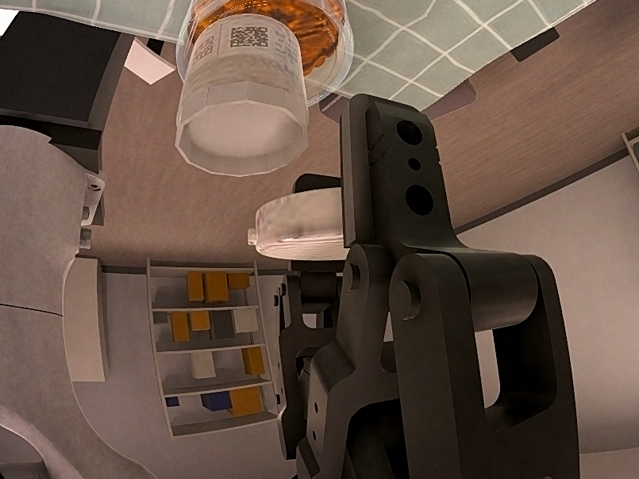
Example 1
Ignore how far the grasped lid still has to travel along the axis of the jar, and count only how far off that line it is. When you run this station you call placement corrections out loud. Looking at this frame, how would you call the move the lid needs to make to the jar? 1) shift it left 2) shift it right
1

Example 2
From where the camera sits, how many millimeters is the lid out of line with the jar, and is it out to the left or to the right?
32 mm, to the right

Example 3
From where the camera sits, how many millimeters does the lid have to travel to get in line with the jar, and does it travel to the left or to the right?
32 mm, to the left

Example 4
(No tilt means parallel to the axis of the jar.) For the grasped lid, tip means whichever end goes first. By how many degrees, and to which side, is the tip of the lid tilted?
6° to the right

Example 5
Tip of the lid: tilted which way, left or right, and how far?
6° to the right

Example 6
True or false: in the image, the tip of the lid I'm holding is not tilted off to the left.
True

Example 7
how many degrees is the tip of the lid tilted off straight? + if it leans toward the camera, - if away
+6°

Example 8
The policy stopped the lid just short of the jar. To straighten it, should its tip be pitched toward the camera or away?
Its tip should be pitched away from the camera.
